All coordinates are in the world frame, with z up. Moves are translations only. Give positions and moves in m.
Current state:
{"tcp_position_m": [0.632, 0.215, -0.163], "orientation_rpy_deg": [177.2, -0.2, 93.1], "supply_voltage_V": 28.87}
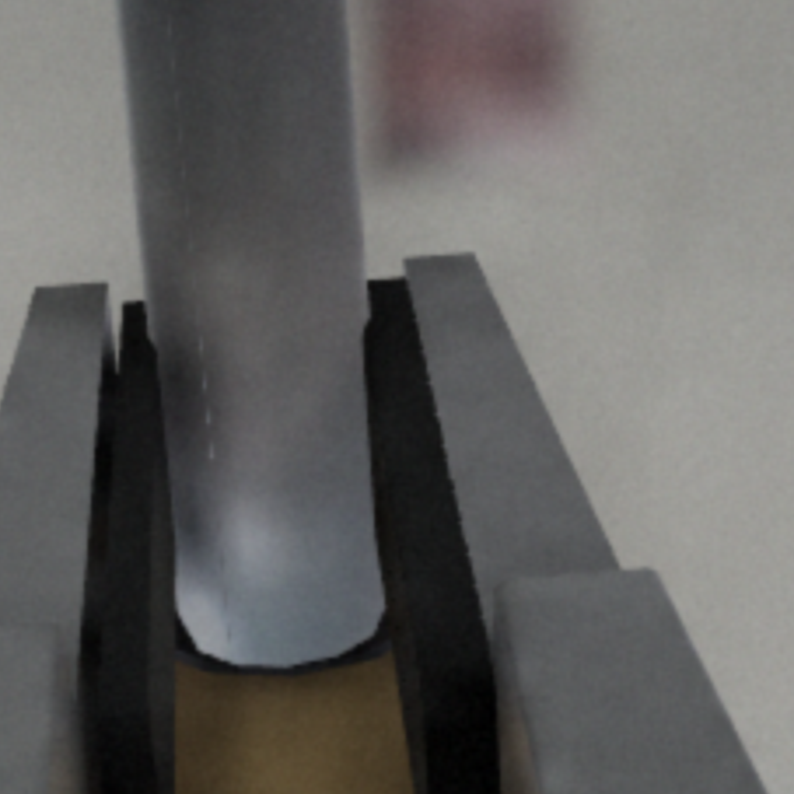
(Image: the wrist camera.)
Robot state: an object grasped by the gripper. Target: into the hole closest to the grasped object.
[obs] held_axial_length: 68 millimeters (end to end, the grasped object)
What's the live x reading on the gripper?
0.632 m
